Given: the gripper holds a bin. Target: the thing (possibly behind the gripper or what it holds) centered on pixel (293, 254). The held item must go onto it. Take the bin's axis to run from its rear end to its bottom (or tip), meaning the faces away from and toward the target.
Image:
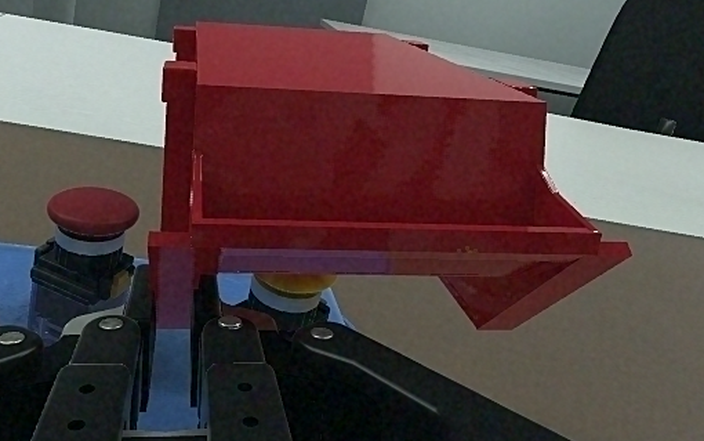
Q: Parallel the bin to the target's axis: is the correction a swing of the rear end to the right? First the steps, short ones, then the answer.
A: Bottom at (300, 227)
50 mm back along its center line: (311, 110)
If it were straight, that would be at (326, 113)
The difference has a component of 15.2 px to the left
At about 2.55 px/mm, that's 15.2 / 2.55 = 6.0 mm
Its rear end leans asin(6.0 / 50) = 7° that way, so its bottom points to the right
Final answer: Yes

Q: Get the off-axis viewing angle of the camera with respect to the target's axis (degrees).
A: 63

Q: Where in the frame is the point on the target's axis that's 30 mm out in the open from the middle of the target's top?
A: (308, 189)

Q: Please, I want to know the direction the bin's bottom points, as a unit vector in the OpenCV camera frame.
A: [-0.08, 0.97, 0.24]

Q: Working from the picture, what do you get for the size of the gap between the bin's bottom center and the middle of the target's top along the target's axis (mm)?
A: 13.7

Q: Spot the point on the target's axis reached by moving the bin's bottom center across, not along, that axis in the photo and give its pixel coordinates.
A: (300, 225)

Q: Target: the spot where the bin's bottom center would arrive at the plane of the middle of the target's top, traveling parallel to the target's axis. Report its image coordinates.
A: (293, 256)
